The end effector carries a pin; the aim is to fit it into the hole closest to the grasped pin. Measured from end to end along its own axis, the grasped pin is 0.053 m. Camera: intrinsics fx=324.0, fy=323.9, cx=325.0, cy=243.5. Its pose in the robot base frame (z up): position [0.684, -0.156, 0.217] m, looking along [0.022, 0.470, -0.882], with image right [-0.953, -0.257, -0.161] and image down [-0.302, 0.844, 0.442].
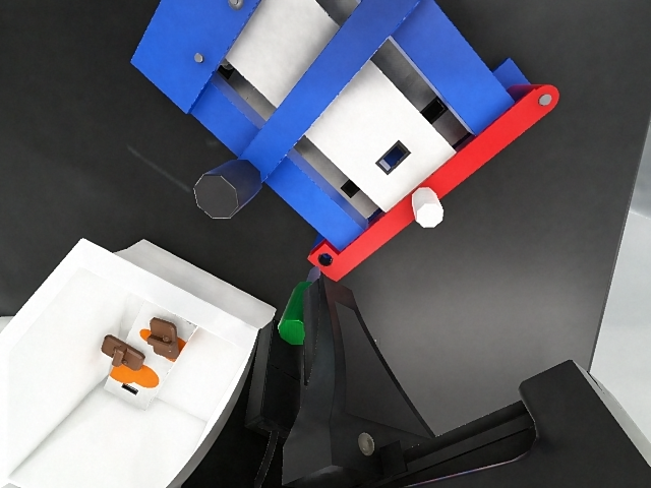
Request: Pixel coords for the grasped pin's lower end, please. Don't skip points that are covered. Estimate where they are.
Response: (316, 267)

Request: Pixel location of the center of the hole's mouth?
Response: (325, 259)

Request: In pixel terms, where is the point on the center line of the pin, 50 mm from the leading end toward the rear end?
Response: (296, 328)

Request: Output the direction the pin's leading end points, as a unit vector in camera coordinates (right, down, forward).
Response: [0.15, -0.45, 0.88]

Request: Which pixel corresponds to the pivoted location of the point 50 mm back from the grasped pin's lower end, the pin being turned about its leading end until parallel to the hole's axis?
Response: (295, 327)

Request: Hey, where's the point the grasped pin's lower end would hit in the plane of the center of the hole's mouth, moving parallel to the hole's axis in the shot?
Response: (322, 251)

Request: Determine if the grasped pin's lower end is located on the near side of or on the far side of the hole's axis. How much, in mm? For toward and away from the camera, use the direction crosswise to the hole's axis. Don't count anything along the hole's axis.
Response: near side, 4.9 mm

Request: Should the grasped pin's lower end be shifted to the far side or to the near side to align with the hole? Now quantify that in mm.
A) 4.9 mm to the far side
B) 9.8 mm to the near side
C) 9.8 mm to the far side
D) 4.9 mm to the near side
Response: A

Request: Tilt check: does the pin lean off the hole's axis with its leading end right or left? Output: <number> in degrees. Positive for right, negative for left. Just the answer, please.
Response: -0.6

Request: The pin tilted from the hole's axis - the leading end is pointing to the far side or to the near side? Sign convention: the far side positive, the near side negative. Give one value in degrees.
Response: -0.2

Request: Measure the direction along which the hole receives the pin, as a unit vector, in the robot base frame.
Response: [0.00, 0.00, -1.00]

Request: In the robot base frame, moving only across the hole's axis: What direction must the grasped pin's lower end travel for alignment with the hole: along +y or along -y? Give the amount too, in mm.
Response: +y, 5.0 mm
